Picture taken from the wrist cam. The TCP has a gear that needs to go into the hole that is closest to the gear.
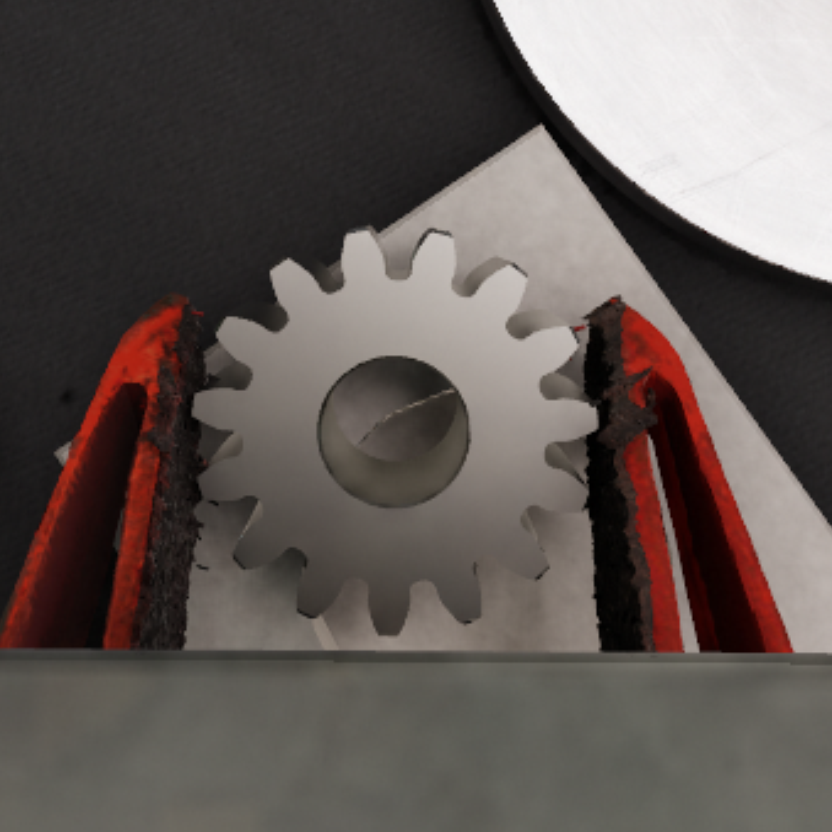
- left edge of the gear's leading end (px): [220, 398]
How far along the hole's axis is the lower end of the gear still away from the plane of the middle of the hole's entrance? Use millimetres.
Unclear from nearly end-on: about 0 to 12 mm. A look from the side would help.
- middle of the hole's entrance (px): [488, 570]
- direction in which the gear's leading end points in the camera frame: [0.03, -0.02, 1.00]
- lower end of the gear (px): [395, 398]
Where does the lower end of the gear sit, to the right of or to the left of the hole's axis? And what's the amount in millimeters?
left, 11 mm
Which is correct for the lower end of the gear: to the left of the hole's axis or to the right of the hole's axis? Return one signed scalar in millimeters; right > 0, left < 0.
-11
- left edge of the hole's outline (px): [305, 569]
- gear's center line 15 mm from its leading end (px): [394, 417]
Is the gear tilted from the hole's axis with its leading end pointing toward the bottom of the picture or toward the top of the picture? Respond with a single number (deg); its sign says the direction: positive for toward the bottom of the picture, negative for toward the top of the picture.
-10
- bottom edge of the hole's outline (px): [491, 762]
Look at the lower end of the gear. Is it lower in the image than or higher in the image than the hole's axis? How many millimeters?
higher, 21 mm
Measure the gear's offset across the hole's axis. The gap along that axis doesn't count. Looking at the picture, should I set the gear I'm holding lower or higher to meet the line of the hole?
lower
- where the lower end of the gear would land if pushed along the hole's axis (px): [395, 400]
